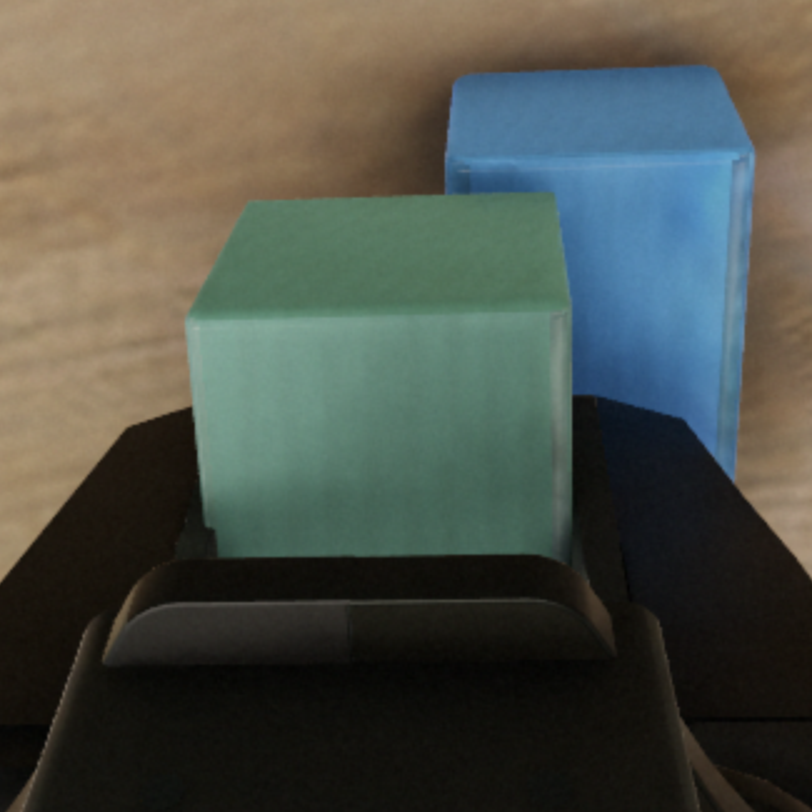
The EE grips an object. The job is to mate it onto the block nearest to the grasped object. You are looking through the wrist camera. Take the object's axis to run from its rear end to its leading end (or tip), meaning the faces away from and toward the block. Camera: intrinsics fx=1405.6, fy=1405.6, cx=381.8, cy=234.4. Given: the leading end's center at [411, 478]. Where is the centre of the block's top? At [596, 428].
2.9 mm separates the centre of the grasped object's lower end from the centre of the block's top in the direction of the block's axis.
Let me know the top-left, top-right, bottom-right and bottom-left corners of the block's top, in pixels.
[445, 157], [758, 149], [726, 660], [459, 661]
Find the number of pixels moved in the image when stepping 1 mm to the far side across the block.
8.3
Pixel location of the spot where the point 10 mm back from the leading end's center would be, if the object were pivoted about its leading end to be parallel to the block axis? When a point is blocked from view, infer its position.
[408, 534]
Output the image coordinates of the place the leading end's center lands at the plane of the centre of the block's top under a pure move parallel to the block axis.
[412, 463]
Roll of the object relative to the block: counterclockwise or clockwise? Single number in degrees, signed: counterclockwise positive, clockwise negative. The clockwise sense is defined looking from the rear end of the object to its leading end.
0.2
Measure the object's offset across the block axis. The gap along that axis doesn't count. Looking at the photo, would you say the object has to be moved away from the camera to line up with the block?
No
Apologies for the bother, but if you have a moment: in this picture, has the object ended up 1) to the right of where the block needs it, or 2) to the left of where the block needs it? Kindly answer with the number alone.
2
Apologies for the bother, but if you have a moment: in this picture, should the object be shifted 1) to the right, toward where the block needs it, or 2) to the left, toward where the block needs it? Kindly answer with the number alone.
1
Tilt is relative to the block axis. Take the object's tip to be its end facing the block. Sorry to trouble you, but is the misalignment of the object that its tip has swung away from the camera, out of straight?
Yes
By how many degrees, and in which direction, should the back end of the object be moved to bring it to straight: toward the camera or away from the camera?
4.2°, away from the camera
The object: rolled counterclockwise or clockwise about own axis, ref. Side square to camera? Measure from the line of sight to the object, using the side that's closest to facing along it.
Counterclockwise
